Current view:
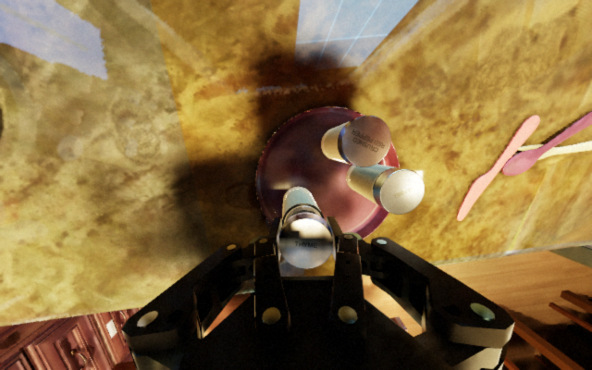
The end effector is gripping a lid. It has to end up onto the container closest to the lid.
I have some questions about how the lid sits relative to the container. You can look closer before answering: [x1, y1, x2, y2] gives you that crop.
[260, 180, 360, 280]
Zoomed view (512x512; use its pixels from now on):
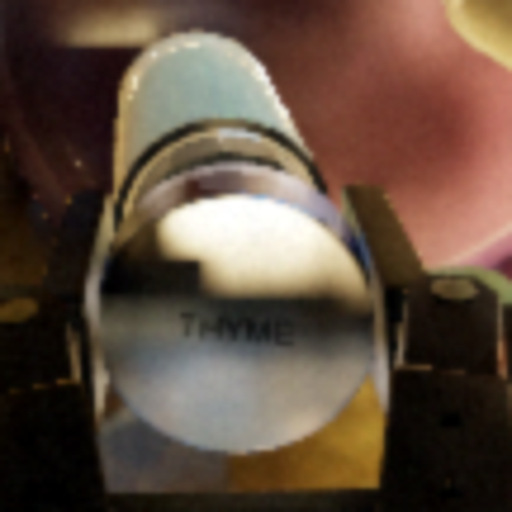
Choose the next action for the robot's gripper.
Swing the lid's tail end 5 degrees right and 2 degrees away from the camera, pivoting on its leading end. Shift the lid 1.7 mm away from the camera. Then push it straight on.
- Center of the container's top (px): (227, 247)
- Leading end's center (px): (234, 287)
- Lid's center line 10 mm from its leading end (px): (235, 319)
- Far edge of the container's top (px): (248, 336)
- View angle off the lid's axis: 28 degrees
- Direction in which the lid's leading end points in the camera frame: [0.03, -0.19, 0.98]
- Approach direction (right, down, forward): [-0.06, -0.21, 0.98]
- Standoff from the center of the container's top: 17.8 mm
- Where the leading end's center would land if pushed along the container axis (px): (223, 239)
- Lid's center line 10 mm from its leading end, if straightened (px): (241, 320)
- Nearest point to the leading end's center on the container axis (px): (239, 296)
